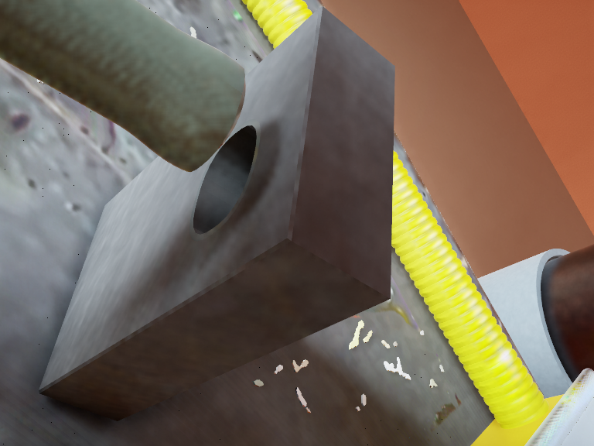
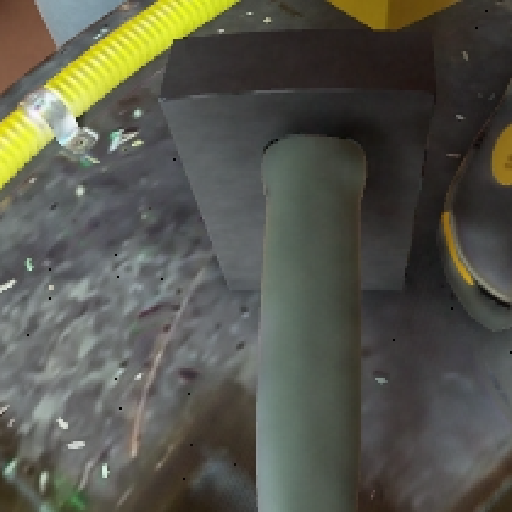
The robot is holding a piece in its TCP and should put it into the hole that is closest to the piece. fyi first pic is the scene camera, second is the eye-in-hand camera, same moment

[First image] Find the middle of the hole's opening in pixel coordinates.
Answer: (224, 178)
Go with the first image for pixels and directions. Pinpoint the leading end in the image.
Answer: (220, 122)
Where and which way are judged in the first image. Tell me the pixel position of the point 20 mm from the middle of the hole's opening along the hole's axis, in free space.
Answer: (149, 133)
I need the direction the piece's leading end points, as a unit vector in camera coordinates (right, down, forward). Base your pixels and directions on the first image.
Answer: [0.76, 0.45, 0.47]
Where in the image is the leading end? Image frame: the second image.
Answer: (315, 155)
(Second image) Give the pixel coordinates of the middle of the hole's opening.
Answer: (313, 158)
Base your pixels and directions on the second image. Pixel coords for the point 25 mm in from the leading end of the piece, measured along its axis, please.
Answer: (312, 233)
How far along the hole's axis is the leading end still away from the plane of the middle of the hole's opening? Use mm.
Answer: 11.7 mm
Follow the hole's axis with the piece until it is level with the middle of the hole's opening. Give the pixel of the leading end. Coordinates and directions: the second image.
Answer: (317, 123)
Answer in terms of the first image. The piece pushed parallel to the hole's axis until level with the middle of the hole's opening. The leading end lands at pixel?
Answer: (264, 151)
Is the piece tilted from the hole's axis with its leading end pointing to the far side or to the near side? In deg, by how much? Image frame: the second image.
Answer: 0°
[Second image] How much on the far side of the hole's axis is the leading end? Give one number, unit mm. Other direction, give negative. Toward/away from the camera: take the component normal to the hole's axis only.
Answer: -15.5
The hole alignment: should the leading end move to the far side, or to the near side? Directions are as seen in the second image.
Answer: far side
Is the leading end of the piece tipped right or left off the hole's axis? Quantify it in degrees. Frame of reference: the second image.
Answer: 0°
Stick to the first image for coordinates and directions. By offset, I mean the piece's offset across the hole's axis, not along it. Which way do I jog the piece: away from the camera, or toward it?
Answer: away
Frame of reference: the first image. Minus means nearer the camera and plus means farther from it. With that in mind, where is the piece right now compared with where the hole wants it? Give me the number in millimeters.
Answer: -12.0 mm
